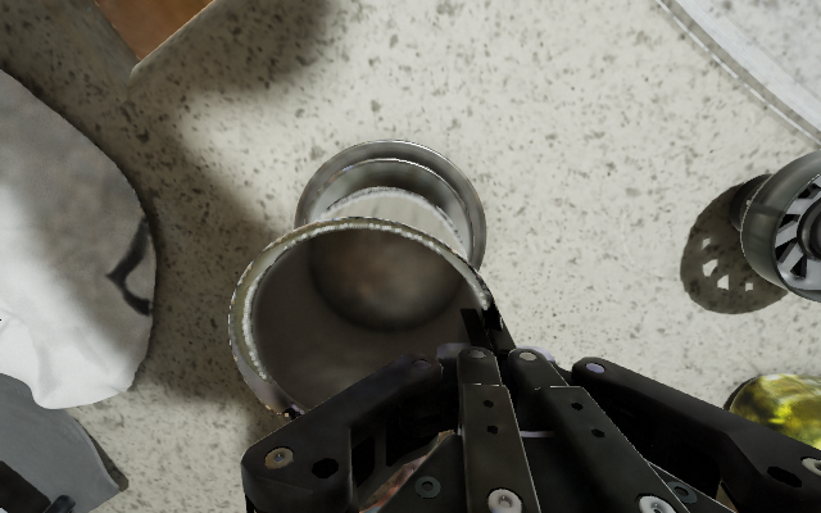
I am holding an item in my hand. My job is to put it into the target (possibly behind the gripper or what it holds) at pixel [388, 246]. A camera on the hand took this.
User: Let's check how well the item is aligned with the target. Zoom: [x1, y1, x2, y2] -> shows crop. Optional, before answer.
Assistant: [230, 40, 520, 330]
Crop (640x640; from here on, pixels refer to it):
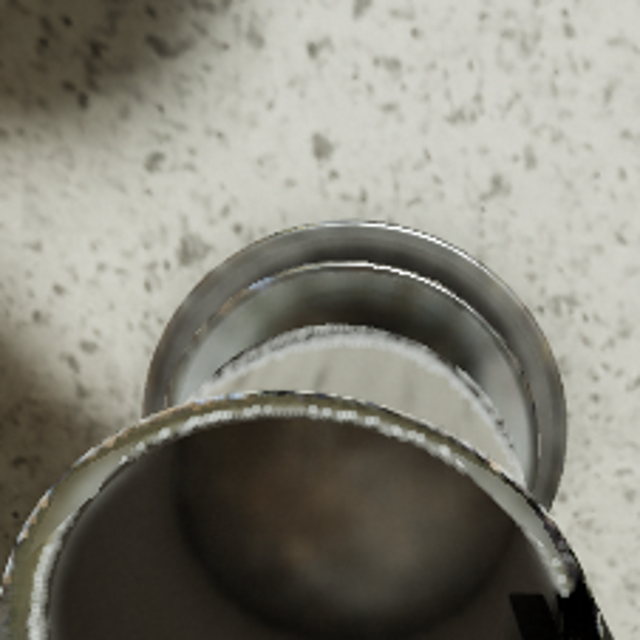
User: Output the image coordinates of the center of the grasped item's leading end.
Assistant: (345, 494)
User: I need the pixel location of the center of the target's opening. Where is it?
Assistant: (349, 456)
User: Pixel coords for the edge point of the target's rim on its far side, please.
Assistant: (317, 614)
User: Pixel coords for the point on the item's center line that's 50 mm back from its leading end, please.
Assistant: (321, 592)
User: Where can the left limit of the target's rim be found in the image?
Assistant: (169, 418)
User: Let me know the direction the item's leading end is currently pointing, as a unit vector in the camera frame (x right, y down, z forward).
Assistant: [0.04, -0.38, 0.92]
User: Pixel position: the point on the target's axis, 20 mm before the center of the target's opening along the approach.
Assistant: (345, 478)
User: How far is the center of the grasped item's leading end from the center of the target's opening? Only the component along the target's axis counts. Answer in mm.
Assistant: Hard to tell at this size: roughly 14 to 40 mm. A closer look would settle it.
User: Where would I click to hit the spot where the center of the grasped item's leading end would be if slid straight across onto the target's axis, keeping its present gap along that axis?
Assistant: (341, 495)
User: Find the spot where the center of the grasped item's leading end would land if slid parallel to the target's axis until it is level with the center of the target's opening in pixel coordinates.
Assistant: (353, 455)
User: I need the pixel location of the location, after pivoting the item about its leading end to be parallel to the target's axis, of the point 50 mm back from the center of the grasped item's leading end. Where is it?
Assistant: (328, 579)
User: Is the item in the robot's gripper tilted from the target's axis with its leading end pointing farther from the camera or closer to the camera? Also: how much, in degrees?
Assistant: Closer, 4°
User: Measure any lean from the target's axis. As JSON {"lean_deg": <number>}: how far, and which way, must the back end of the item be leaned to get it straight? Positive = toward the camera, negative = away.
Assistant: {"lean_deg": 4}
